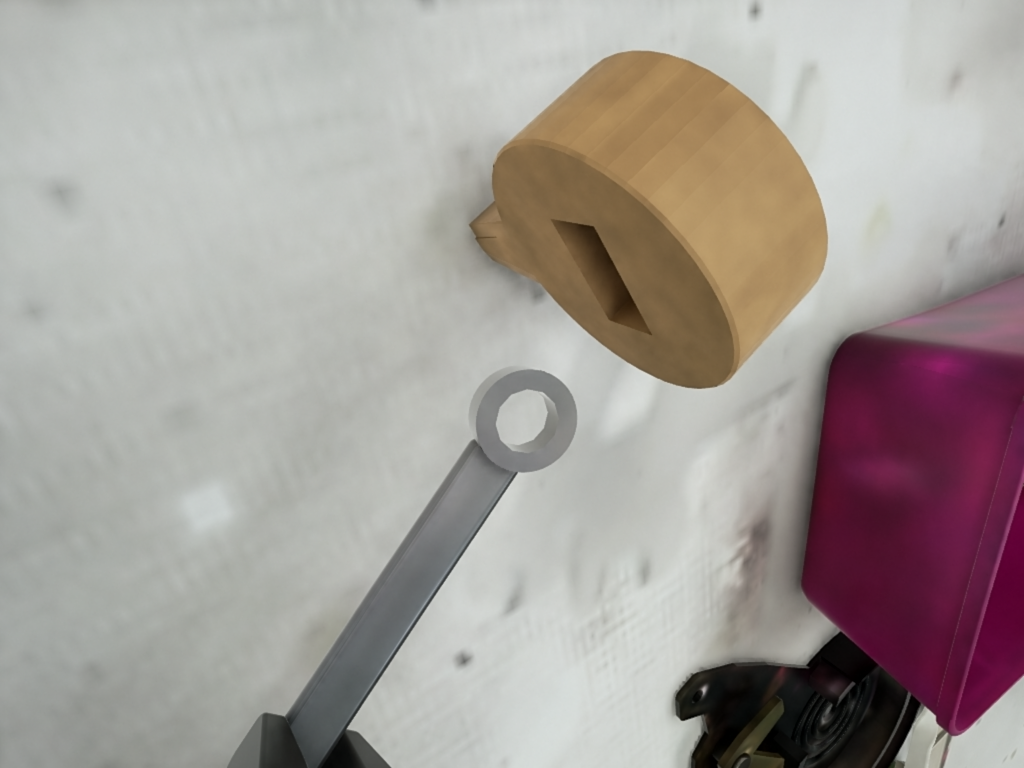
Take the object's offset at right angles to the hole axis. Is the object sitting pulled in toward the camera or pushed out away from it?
Pushed out away from the camera, 7.6 mm.
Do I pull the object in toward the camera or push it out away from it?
Pull it in toward the camera, 7.6 mm.
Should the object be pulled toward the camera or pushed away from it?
pulled
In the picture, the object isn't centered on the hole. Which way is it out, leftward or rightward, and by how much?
Rightward, 5.4 mm
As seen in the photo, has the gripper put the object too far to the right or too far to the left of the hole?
It has put it too far to the right.
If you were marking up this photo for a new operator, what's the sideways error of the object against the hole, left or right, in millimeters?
Right, 5.4 mm
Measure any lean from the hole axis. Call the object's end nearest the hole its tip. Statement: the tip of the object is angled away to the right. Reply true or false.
false
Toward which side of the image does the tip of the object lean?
Left
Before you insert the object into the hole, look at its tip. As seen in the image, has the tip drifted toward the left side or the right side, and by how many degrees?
The left side, 11 degrees
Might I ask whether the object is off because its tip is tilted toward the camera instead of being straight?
Yes
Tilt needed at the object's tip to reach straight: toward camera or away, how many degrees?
Away, 9°
